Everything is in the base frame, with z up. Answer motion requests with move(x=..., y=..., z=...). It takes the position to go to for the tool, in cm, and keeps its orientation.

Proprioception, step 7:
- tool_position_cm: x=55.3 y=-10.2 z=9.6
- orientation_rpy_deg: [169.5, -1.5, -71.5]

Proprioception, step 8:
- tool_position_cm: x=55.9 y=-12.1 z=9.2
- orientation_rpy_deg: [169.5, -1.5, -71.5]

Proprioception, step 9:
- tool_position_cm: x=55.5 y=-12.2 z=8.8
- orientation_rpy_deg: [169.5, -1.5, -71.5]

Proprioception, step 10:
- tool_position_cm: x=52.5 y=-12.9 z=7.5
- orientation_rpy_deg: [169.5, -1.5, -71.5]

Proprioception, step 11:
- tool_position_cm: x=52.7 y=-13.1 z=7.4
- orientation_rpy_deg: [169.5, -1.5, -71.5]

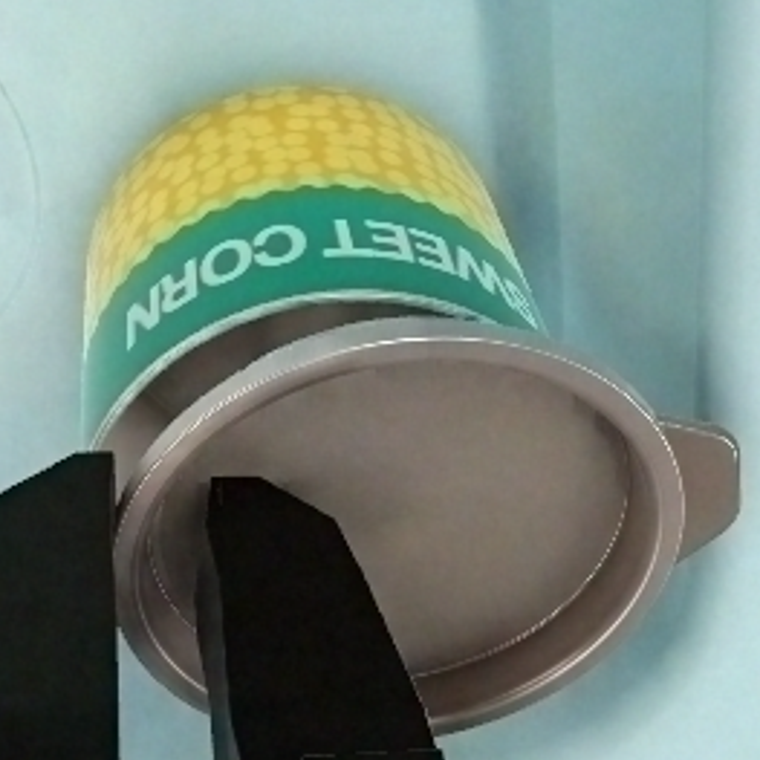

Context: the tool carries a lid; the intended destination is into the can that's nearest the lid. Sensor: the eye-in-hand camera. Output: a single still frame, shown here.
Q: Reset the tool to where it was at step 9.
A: move(x=55.5, y=-12.2, z=8.8)
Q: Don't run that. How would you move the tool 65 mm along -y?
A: move(x=52.7, y=-19.6, z=7.4)
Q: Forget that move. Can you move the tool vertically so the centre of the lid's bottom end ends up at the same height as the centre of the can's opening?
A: move(x=52.7, y=-13.1, z=6.9)
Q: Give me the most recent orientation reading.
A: [169.5, -1.5, -71.5]
